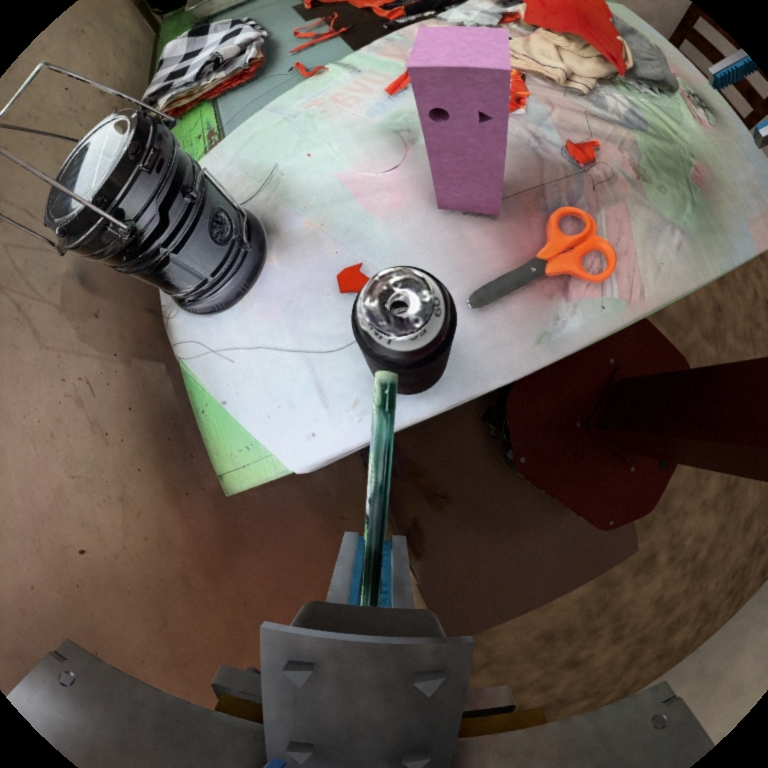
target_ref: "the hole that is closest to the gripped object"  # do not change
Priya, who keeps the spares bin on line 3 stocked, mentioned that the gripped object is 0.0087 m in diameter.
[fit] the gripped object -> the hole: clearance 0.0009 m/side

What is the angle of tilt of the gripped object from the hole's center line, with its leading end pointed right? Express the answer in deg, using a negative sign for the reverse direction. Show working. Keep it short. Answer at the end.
Leading end at (386, 371)
50 mm back along its center line: (377, 497)
If it were straight, that would be at (362, 497)
The difference has a component of 14.9 px right
At about 2.54 px/mm, that's 14.9 / 2.54 = 5.9 mm
Its tail end leans asin(5.9 / 50) = 7° that way, so its leading end points left
Answer: -7
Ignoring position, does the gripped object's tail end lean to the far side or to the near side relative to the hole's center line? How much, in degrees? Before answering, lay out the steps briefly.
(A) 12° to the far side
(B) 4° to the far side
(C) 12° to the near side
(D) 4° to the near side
If it were straight, the gripped object would be seen about 85° from end-on
It's seen about 89° from end-on
Its tail end leans 89 - 85 = 4° to the far side, so its leading end points to the near side
Answer: B
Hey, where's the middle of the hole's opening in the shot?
(438, 115)
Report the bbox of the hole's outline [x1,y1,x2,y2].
[428, 107, 449, 122]
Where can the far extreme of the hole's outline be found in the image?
(437, 122)
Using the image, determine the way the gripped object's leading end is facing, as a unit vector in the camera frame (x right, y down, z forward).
[0.07, -1.00, -0.02]
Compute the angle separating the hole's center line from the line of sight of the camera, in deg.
41°
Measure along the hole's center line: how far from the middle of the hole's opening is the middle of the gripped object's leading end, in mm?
133.8 mm
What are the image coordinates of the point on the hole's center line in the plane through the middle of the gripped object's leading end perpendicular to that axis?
(391, 371)
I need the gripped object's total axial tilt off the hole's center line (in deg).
8°
